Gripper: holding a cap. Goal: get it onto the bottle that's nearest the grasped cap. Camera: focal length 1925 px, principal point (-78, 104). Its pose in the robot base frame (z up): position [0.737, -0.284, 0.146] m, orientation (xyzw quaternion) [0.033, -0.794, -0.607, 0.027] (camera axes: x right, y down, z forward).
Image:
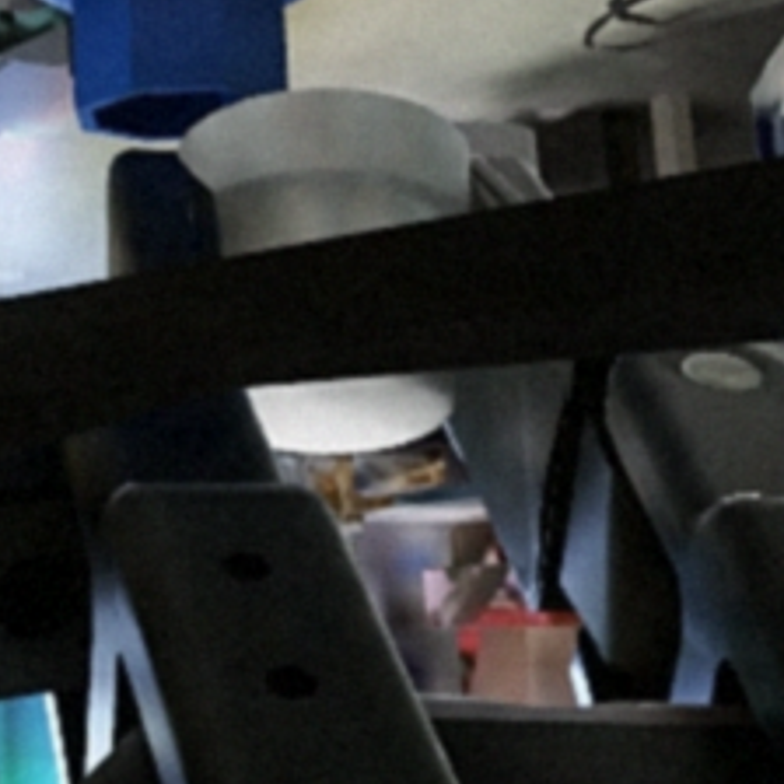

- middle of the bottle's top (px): (182, 115)
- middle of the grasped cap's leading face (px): (319, 157)
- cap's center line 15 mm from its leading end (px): (329, 317)
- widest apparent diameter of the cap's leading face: 295 px
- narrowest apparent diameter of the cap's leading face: 139 px
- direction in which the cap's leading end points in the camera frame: [0.05, -0.86, 0.50]
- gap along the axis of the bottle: 0.0050 m
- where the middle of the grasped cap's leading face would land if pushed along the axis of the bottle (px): (316, 102)
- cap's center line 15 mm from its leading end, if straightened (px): (329, 331)
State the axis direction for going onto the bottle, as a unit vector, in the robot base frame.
[0.00, 0.00, -1.00]
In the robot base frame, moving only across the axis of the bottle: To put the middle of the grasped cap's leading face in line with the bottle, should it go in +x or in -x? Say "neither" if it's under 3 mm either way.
+x
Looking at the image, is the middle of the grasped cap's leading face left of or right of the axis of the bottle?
right
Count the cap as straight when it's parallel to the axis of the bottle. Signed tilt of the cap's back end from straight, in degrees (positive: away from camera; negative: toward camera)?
-15°
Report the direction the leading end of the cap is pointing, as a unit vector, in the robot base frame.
[-0.07, 0.25, -0.97]
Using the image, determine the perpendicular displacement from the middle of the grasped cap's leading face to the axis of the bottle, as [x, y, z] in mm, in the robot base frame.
[10.6, 5.3, 0.0]
